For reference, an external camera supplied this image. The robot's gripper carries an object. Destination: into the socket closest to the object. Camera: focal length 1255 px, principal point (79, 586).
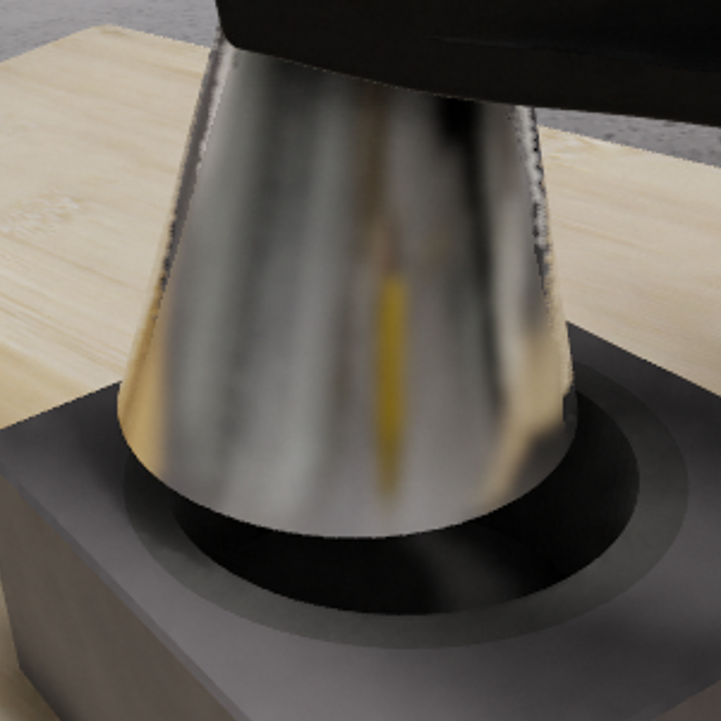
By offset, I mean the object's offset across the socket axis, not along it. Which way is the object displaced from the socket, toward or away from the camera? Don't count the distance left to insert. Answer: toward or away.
away

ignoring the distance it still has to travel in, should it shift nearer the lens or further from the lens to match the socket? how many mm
nearer the lens, 2 mm

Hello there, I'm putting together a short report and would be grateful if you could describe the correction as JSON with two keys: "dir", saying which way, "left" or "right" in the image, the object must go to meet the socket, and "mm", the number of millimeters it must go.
{"dir": "right", "mm": 5}

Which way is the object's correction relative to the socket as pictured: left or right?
Right

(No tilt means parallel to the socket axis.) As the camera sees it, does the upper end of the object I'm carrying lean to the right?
Yes

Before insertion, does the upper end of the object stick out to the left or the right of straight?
right
